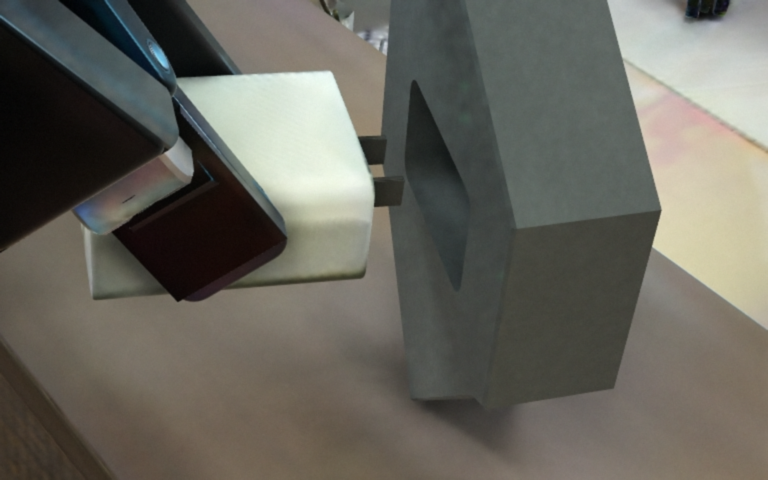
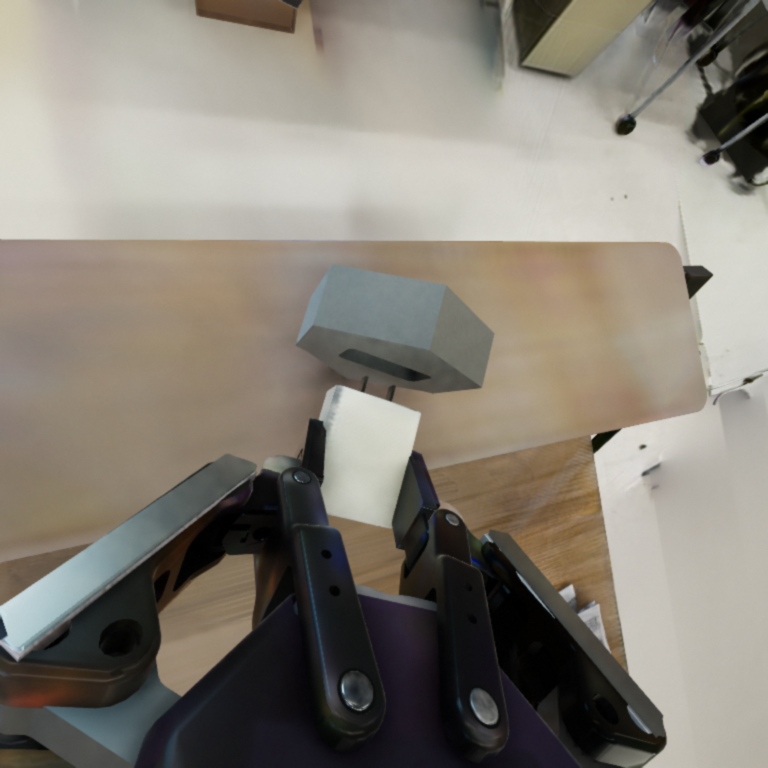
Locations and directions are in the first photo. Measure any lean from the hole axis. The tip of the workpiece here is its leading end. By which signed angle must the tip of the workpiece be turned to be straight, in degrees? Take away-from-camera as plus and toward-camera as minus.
-2°
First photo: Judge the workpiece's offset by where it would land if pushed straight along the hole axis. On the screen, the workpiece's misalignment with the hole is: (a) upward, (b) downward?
(a) upward
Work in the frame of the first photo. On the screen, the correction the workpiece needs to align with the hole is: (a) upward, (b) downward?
(b) downward
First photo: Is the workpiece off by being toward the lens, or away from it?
Toward the lens, 1.1 mm.
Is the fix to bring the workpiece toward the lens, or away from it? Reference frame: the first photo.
Away from the lens, 1.1 mm.
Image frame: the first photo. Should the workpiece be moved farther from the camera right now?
Yes
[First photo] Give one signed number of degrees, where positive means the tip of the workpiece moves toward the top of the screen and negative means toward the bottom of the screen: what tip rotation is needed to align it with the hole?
3
